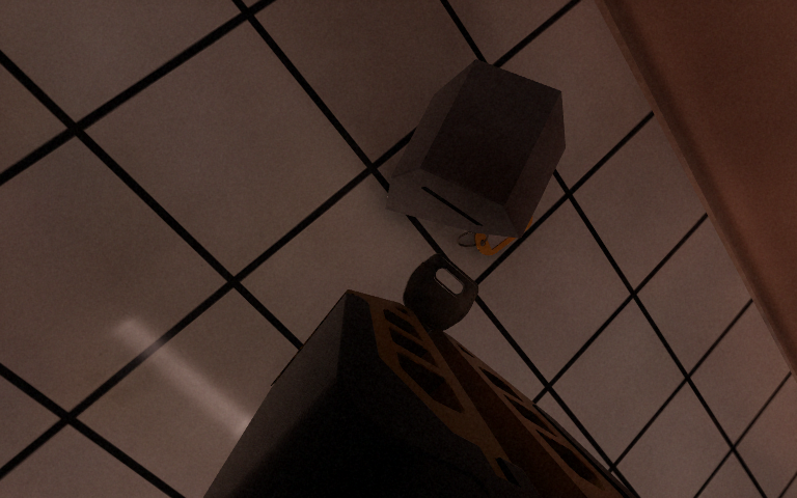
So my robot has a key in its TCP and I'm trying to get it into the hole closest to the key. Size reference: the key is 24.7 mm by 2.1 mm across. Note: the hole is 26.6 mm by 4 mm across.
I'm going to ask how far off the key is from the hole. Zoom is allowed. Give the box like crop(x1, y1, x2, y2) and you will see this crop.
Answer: crop(290, 90, 550, 350)
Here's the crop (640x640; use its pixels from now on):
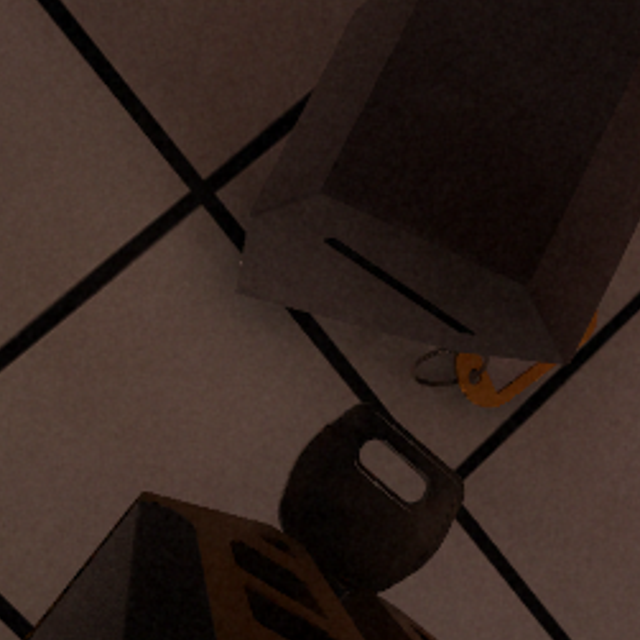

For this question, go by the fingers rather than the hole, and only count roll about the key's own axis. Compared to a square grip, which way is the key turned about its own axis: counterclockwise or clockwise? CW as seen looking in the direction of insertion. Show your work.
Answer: Across its leading end, its midline runs from (366, 395) to (469, 485)
Square in the fingers, that would run from (369, 395) to (464, 483)
So it's rolled about 9° counterclockwise
Answer: counterclockwise

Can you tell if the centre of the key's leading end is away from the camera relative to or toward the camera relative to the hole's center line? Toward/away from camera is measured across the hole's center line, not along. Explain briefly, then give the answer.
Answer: Leading end at (418, 440), hole at (402, 288)
Gap along the axis ≈ 17.4 mm
Pushed straight in, it lands at (470, 334)
Its miss has a component of 13.1 px away from the camera
Scale that way ≈ 1.87 px/mm
Offset = 13.1 / 1.87 = 7.0 mm
Answer: away

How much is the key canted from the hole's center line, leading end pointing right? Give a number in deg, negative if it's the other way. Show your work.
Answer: Leading end at (418, 440)
20 mm back along its center line: (330, 547)
If it were straight, that would be at (356, 564)
The difference has a component of 31.0 px left
At about 7.09 px/mm, that's 31.0 / 7.09 = 4.4 mm
Its tail end leans asin(4.4 / 20) = 13° that way, so its leading end points right
Answer: 13

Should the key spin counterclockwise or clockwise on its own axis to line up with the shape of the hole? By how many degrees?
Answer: clockwise, 17 degrees

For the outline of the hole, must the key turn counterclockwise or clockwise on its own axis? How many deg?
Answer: clockwise, 17 degrees

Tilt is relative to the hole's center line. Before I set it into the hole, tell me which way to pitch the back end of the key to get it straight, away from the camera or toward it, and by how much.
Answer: Away from the camera by 3°

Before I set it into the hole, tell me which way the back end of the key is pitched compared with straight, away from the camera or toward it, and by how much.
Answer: Toward the camera by 3°

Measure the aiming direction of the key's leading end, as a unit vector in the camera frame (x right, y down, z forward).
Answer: [0.64, -0.76, 0.06]

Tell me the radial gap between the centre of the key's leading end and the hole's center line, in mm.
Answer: 13.5 mm
